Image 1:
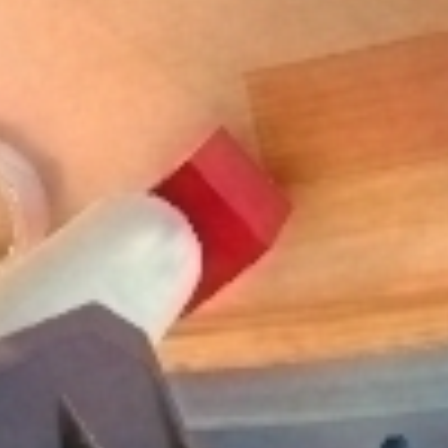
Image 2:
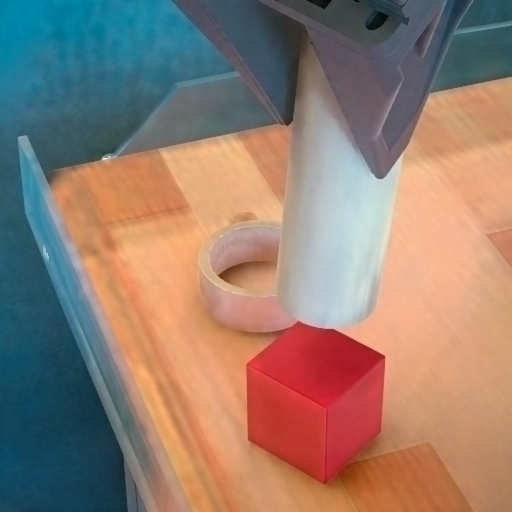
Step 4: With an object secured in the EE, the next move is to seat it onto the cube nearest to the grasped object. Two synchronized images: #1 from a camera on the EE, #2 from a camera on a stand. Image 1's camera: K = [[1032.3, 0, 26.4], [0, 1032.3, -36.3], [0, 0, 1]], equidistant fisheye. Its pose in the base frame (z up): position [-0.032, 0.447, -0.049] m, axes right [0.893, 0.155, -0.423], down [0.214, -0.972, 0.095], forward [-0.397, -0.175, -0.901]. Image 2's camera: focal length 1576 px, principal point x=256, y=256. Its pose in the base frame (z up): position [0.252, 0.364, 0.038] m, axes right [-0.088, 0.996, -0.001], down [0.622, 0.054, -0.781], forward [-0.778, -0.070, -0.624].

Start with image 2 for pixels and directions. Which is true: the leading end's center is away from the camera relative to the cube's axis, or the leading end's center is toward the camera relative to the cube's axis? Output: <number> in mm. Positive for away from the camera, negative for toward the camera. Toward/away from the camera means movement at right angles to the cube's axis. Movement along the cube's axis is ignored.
5.7

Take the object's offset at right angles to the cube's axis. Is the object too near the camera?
No

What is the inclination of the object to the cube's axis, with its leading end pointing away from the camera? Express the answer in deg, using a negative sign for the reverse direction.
3

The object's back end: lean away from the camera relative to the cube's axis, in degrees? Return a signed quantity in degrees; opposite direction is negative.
-3

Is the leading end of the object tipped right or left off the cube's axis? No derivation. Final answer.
left

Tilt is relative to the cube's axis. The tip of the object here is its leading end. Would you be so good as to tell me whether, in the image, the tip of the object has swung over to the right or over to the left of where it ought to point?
It has swung 4° over to the left.

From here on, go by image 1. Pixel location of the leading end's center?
x=135, y=256

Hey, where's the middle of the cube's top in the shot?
x=184, y=242

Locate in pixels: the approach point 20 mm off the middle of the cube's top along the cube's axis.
x=157, y=274

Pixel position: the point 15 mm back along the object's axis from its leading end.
x=114, y=278

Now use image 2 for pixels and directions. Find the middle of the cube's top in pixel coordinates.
x=316, y=359

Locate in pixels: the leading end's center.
x=326, y=294

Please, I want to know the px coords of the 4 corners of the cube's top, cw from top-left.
x=244, y=363, x=306, y=312, x=387, y=354, x=326, y=409

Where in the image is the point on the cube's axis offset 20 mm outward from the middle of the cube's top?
x=317, y=304

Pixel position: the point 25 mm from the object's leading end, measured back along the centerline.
x=335, y=225

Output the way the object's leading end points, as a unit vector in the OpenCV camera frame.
[-0.07, 0.75, 0.66]

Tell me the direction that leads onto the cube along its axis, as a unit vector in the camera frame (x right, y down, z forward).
[0.00, 0.78, 0.62]

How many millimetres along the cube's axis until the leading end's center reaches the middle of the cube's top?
19.2 mm

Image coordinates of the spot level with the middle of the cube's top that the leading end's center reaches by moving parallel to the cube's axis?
x=324, y=345

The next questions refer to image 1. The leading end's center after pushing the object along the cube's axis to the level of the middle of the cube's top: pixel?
x=162, y=227
